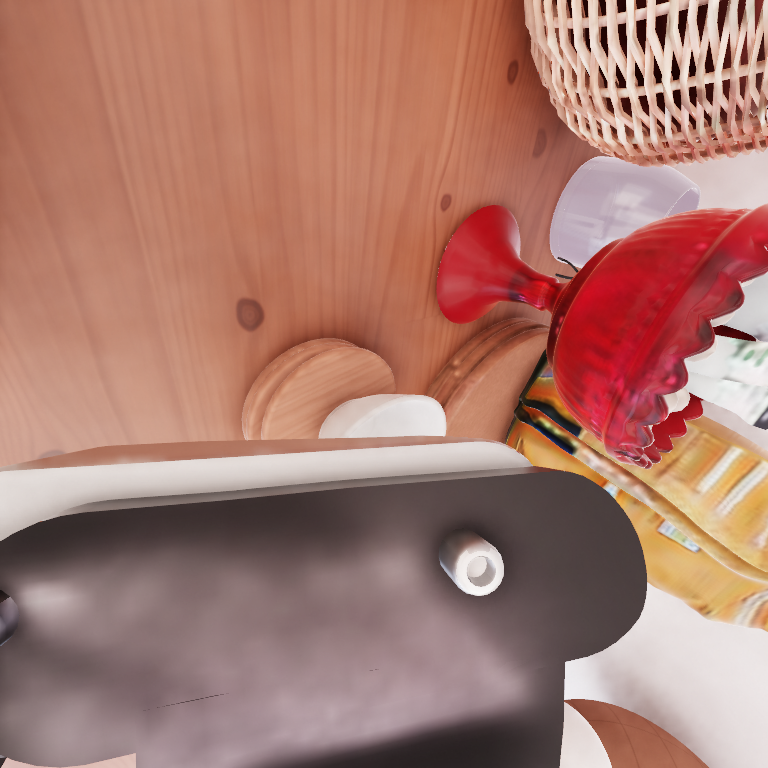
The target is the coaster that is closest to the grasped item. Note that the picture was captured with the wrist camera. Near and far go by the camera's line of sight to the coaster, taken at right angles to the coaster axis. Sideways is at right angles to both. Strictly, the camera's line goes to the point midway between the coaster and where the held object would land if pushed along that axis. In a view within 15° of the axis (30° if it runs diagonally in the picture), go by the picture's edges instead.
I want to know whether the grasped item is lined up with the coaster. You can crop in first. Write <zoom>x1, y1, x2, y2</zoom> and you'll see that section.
<zoom>220, 270, 460, 510</zoom>
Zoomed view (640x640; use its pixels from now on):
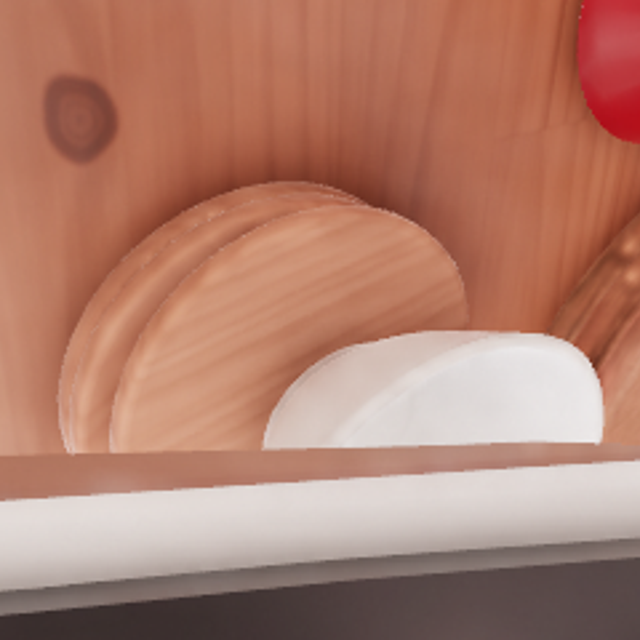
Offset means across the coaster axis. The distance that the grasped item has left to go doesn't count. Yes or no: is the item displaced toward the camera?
No
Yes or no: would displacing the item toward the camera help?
Yes
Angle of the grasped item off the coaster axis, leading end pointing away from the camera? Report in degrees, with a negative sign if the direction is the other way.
-1
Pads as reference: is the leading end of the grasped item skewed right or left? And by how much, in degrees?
27° left
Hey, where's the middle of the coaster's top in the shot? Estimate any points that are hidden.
(313, 396)
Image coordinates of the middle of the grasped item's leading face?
(342, 419)
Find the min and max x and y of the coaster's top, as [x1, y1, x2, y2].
[122, 215, 470, 556]
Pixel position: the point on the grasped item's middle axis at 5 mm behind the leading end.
(354, 431)
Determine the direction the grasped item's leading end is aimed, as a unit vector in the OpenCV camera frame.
[-0.60, -0.49, 0.64]
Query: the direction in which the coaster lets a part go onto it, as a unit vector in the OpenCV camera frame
[-0.59, -0.48, 0.65]
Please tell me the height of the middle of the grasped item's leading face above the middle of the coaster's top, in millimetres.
4.3
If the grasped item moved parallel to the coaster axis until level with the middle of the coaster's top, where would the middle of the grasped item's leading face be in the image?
(331, 408)
